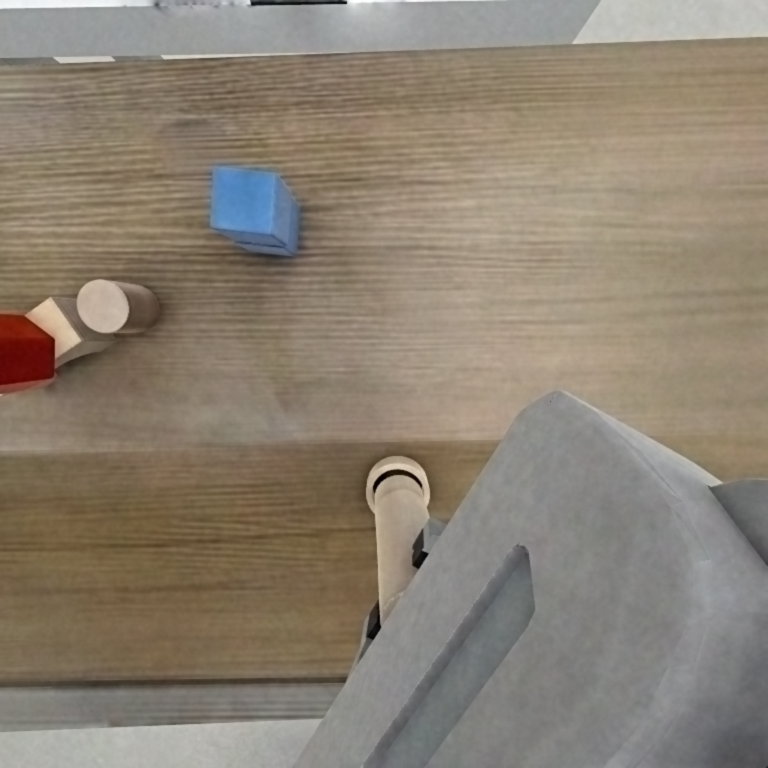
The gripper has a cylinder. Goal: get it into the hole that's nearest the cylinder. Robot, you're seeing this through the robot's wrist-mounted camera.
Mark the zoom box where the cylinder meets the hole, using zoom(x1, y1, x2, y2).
zoom(320, 450, 490, 620)
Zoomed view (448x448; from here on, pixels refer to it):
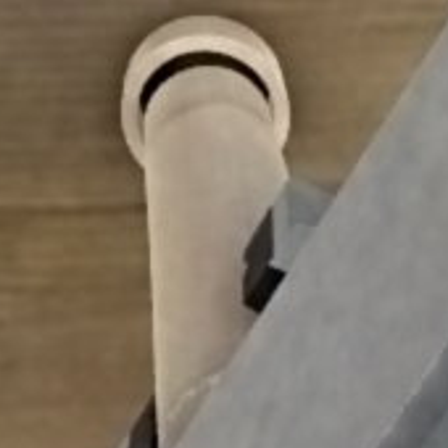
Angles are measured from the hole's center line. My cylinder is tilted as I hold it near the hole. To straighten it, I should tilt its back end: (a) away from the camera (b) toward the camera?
b
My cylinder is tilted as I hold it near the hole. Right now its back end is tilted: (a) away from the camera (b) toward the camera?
a
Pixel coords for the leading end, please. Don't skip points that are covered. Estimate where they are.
[207, 122]
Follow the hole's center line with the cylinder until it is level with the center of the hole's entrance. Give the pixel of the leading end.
[206, 108]
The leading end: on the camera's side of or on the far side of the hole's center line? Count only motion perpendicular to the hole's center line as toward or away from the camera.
Camera's side
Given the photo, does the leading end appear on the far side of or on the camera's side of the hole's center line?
Camera's side
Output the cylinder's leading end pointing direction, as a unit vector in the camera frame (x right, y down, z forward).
[-0.04, -0.24, 0.97]
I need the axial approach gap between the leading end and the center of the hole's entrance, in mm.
7.5 mm
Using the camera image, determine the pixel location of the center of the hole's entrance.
[205, 116]
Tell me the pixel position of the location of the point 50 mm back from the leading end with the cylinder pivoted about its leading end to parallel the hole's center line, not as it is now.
[215, 246]
